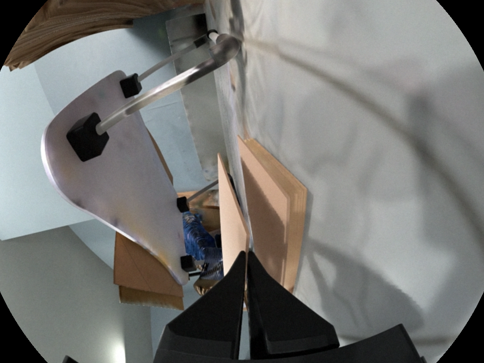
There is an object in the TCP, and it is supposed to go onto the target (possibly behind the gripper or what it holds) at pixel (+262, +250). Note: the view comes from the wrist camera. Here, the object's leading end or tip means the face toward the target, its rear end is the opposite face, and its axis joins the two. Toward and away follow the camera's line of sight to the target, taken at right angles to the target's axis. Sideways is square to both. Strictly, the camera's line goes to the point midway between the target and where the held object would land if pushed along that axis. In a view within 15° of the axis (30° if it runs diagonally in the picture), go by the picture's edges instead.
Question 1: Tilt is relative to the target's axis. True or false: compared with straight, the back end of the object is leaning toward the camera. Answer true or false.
true

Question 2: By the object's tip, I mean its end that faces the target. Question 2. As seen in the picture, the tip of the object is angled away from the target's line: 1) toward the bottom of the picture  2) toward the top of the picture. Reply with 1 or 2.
1

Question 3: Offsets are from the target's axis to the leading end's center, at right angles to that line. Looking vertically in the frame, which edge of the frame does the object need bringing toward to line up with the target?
The top edge

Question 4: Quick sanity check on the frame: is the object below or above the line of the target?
Below

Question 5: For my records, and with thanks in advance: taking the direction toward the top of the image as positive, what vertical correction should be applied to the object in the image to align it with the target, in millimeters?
+14 mm
